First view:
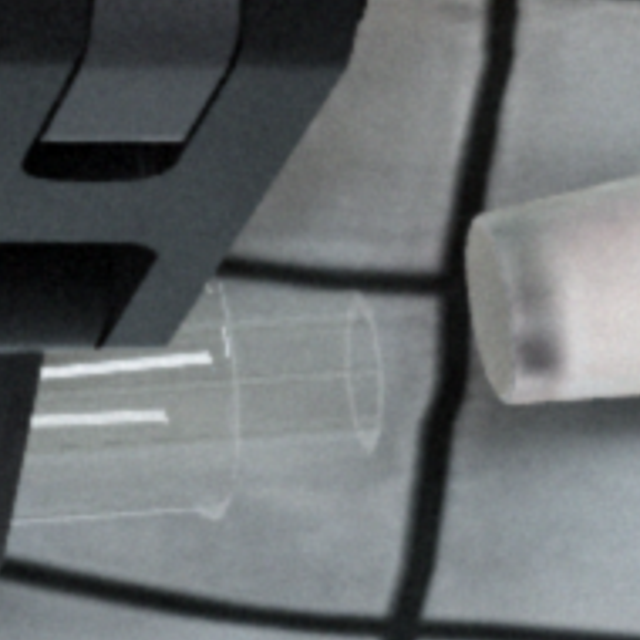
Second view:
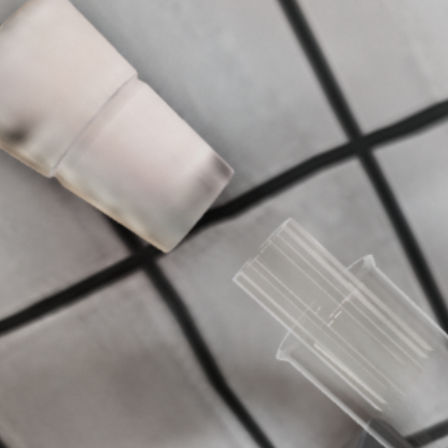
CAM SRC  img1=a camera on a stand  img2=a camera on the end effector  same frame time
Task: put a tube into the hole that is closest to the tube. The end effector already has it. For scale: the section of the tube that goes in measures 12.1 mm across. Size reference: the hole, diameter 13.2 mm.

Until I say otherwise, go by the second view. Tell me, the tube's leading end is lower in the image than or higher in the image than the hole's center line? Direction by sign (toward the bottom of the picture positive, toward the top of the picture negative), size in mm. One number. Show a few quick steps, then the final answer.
Leading end at [261, 248], hole at [201, 212]
Gap along the axis ≈ 10.0 mm
Pushed straight in, it lands at [206, 203]
Its miss has a component of 10.7 px toward the top of the picture
Scale that way ≈ 7.11 px/mm
Offset = 10.7 / 7.11 = 1.5 mm
Answer: -1.5

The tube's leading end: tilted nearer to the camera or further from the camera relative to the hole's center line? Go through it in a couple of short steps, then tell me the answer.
Leading end at [261, 248]
30 mm back along its center line: [407, 382]
If it were straight, that would be at [412, 371]
The difference has a component of 4.3 px nearer to the camera
At about 2.09 px/mm, that's 4.3 / 2.09 = 2.1 mm
Its tail end leans asin(2.1 / 30) = 4° that way, so its leading end points further from the camera
Answer: Further

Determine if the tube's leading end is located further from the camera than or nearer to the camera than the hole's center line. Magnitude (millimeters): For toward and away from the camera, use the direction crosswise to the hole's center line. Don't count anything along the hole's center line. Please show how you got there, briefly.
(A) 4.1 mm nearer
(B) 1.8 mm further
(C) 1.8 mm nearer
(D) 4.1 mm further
The second view: leading end at [261, 248], hole at [201, 212]
The first view: leading end at [363, 372], hole at [489, 309]
Let g be the gap along the axis, d the offset away from the second view's camera, and s the offset downward in the second view
s ≈ -1.5 mm
In the second view it looks 9.8 mm out along the axis: 1.0 g - 0.05 d = 9.8
In the first view it looks 3.3 mm across the axis (down is positive): 0.49 d - 0.87 s = 3.3
Solving: g = 10.0 mm, d = 4.1 mm
Answer: D

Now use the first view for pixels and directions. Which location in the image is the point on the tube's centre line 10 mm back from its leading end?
[237, 381]

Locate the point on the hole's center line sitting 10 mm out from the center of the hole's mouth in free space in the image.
[364, 329]

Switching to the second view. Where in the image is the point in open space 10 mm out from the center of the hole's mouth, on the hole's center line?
[257, 258]

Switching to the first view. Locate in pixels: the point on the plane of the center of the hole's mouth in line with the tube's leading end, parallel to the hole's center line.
[488, 352]

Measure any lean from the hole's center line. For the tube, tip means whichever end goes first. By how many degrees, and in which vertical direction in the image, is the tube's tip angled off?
5° down

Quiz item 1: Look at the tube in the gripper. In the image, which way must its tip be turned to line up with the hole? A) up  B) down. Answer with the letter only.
A
